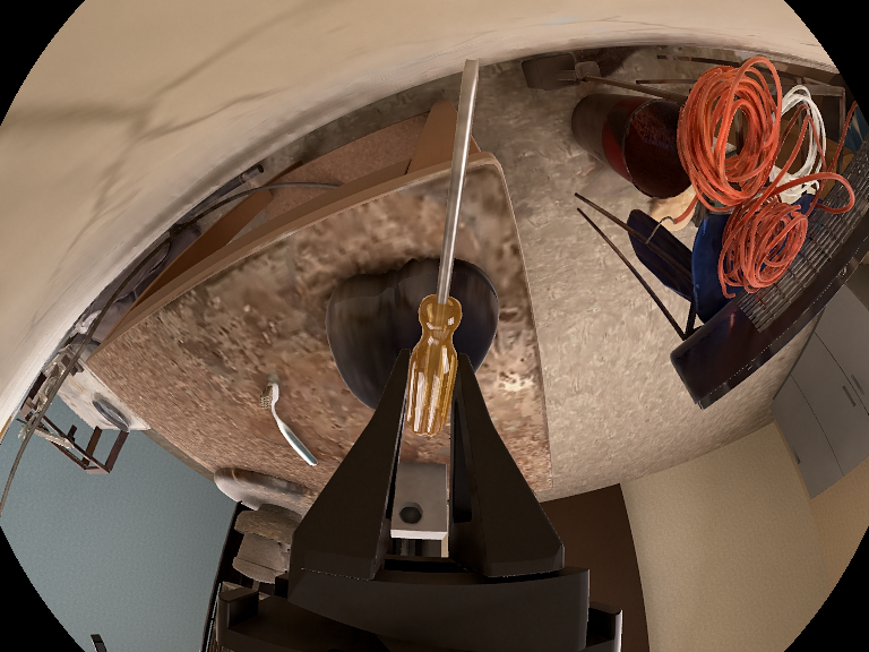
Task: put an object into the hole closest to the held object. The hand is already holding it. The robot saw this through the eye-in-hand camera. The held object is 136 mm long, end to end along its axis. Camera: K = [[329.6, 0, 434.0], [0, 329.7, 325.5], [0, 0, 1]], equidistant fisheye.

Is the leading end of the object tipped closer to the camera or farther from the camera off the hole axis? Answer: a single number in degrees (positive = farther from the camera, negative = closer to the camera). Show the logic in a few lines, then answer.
Leading end at (425, 425)
50 mm back along its center line: (436, 339)
If it were straight, that would be at (438, 347)
The difference has a component of 7.7 px farther from the camera
At about 2.08 px/mm, that's 7.7 / 2.08 = 3.7 mm
Its rear end leans asin(3.7 / 50) = 4° that way, so its leading end points closer to the camera
Answer: -4
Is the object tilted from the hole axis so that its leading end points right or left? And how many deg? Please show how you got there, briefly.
Leading end at (425, 425)
50 mm back along its center line: (436, 339)
If it were straight, that would be at (438, 347)
The difference has a component of 2.8 px left
At about 2.97 px/mm, that's 2.8 / 2.97 = 0.9 mm
Its rear end leans asin(0.9 / 50) = 1° that way, so its leading end points right
Answer: 1° right
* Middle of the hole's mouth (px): (410, 512)
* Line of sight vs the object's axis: 35°
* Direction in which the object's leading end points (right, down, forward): [-0.09, 0.79, 0.61]
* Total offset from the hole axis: 1.5 mm
